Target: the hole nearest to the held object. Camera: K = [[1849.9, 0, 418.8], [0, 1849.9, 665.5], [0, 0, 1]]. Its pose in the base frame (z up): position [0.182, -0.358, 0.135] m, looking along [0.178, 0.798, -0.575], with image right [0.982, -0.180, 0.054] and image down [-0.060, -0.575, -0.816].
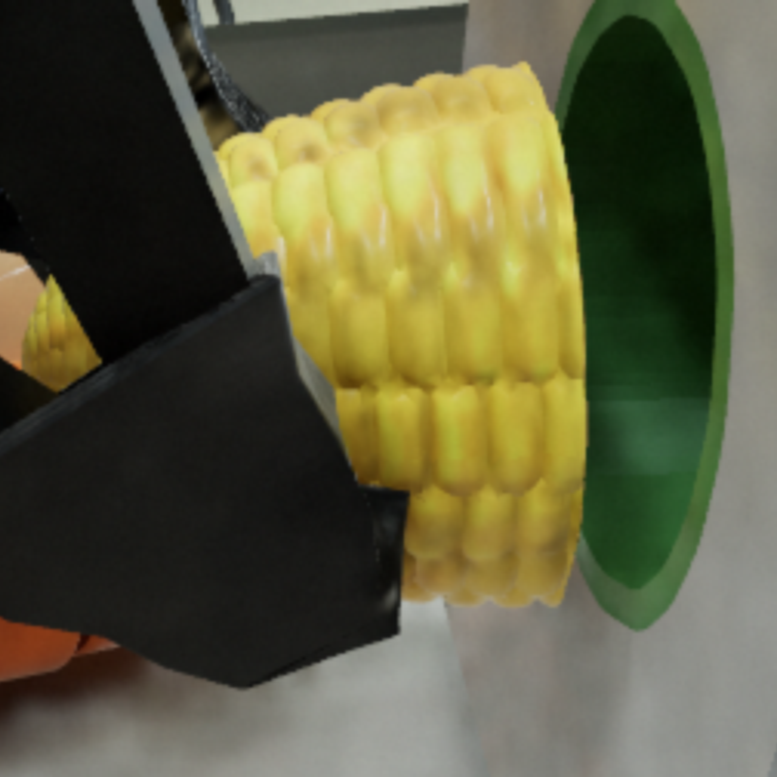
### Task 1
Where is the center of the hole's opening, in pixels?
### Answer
[619, 303]
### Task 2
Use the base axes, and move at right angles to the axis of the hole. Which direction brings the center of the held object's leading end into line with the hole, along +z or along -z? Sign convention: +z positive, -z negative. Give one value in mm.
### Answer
3.4
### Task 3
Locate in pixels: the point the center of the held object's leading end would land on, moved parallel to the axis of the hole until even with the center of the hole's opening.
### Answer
[605, 332]
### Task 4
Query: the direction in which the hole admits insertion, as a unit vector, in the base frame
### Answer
[1.00, 0.00, 0.00]
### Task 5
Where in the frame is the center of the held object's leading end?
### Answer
[536, 334]
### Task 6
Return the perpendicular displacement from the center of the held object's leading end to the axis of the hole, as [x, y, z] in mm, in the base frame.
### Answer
[0.0, -2.5, 3.4]
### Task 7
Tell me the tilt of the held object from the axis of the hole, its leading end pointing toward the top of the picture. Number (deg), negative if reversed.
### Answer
2
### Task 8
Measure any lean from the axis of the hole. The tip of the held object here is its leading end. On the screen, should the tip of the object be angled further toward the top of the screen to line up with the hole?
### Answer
No
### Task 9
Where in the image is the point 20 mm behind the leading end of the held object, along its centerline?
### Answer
[271, 353]
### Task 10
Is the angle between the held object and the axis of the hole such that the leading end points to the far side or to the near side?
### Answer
Near side
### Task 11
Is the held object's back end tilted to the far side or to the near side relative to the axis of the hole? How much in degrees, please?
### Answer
5° to the far side
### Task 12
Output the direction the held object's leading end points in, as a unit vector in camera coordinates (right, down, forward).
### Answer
[0.99, -0.09, 0.09]
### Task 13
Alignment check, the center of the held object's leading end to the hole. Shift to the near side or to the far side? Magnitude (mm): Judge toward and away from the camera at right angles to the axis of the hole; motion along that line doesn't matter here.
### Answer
3.7 mm to the near side
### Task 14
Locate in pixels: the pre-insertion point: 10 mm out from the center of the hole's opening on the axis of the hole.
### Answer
[487, 307]
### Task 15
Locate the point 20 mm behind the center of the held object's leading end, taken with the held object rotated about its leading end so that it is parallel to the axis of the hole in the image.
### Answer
[271, 342]
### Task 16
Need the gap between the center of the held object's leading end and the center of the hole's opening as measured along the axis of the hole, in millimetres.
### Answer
5.4
